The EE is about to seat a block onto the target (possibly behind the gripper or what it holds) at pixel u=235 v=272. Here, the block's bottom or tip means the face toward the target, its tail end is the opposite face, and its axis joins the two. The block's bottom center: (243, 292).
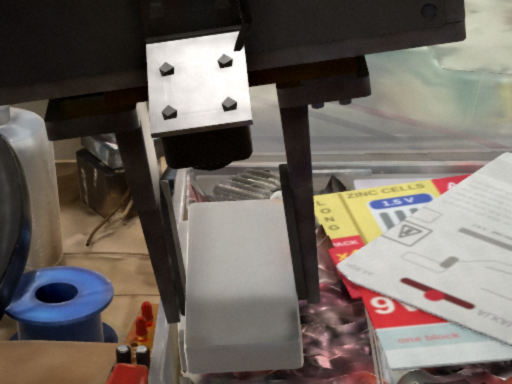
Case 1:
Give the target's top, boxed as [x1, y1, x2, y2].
[174, 212, 304, 341]

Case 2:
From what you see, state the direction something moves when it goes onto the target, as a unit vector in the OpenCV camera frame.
[0.03, 0.89, 0.46]

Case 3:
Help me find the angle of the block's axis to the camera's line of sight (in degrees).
55.5 degrees

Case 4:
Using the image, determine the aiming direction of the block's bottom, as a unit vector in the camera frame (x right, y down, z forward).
[0.04, 0.86, 0.51]

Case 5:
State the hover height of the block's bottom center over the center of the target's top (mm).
10 mm

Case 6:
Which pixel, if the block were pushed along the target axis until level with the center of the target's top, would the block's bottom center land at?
(244, 317)

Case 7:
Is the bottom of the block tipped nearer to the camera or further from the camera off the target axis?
Further

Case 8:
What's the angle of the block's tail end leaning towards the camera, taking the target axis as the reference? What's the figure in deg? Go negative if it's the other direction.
3.5

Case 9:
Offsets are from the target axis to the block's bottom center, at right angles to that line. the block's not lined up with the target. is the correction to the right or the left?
to the left

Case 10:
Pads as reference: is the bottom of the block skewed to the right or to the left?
Left

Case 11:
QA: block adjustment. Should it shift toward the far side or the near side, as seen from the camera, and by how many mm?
Far side, 30 mm

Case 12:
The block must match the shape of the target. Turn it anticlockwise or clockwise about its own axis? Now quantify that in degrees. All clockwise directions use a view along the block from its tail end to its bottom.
Anticlockwise, 1.2 degrees
